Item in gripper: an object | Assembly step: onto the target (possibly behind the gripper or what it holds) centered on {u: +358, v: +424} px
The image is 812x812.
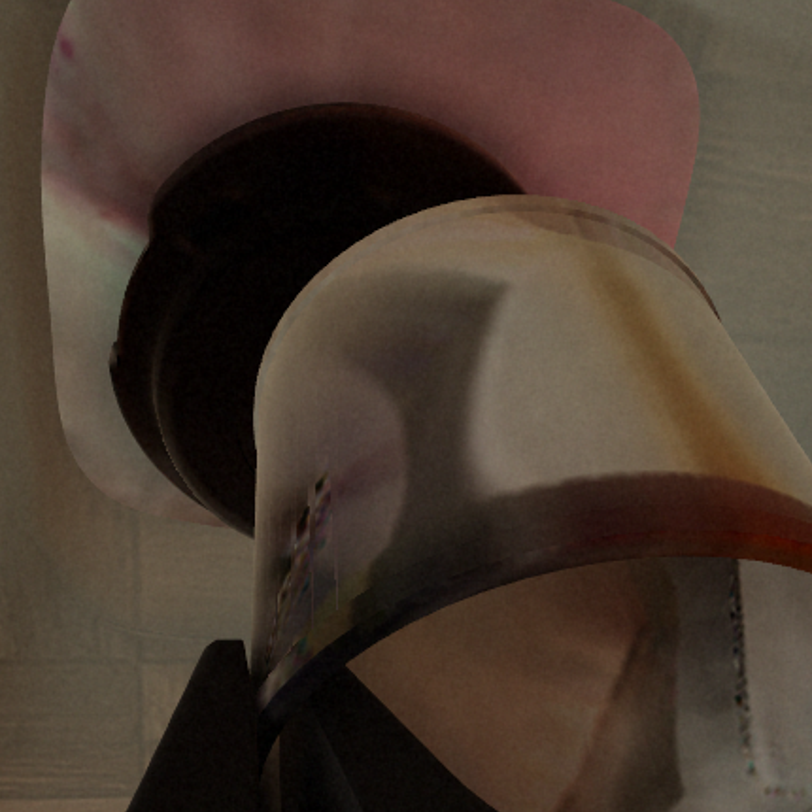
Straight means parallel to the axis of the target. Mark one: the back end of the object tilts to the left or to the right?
left
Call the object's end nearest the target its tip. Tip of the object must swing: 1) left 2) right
1
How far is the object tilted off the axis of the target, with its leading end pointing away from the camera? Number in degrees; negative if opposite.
-6
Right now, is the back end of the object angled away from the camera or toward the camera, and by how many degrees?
Away from the camera, 6 degrees
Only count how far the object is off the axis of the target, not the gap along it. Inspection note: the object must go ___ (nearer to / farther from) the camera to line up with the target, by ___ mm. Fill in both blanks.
Farther from, 12.4 mm
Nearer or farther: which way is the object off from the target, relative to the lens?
Nearer
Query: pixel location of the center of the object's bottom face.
[491, 414]
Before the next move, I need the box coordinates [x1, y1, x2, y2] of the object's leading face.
[253, 194, 722, 574]
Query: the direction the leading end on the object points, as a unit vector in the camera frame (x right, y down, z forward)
[-0.10, -0.63, 0.77]
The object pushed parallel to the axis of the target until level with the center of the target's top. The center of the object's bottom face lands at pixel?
[458, 329]
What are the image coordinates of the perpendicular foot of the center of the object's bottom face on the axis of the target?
[373, 519]
